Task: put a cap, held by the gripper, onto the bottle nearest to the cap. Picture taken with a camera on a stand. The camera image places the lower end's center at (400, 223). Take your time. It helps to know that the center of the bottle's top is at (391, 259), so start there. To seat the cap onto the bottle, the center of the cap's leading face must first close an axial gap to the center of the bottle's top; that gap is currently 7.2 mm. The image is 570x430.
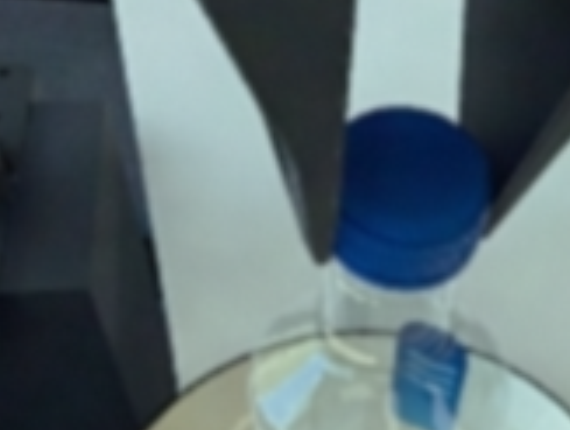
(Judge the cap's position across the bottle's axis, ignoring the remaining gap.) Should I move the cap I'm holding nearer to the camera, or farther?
I should move it nearer.
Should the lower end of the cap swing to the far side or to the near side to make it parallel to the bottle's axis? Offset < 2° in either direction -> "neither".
near side
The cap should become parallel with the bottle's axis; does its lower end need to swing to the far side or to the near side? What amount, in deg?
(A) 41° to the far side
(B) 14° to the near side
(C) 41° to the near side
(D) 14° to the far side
B
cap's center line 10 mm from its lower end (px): (406, 191)
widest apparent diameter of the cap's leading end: 162 px
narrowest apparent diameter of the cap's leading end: 131 px
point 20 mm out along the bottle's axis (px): (396, 176)
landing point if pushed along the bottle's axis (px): (398, 251)
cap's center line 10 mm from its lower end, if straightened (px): (404, 181)
